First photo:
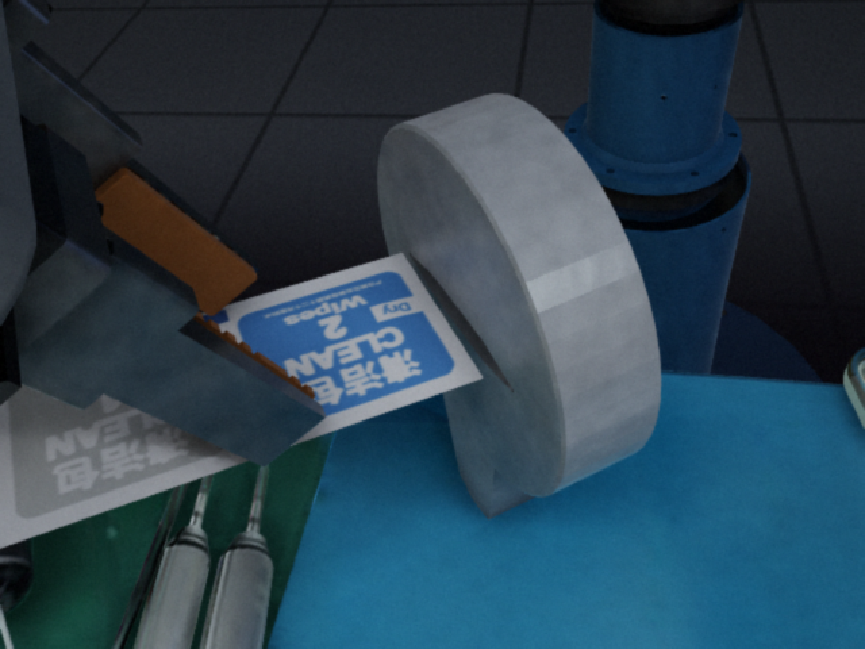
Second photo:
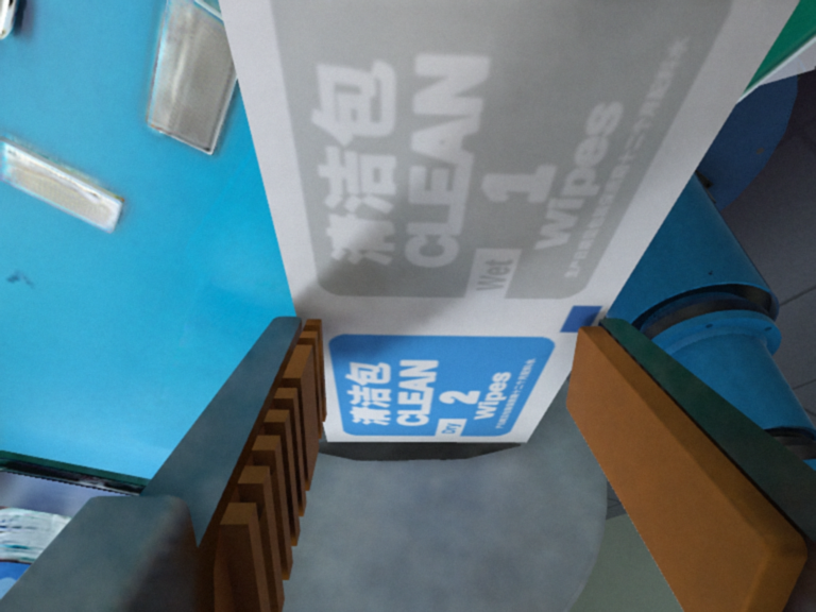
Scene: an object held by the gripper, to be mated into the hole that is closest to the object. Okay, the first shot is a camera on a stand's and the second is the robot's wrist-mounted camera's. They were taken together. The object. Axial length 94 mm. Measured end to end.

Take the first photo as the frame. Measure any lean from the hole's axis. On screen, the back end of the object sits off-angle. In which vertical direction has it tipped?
Up
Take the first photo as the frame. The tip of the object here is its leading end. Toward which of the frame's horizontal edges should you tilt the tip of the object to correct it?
Toward the top edge
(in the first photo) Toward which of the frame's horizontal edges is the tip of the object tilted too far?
Toward the bottom edge
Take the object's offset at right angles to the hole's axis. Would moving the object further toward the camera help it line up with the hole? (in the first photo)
Yes
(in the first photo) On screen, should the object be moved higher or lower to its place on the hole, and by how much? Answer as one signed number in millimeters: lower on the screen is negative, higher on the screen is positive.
-2.8 mm
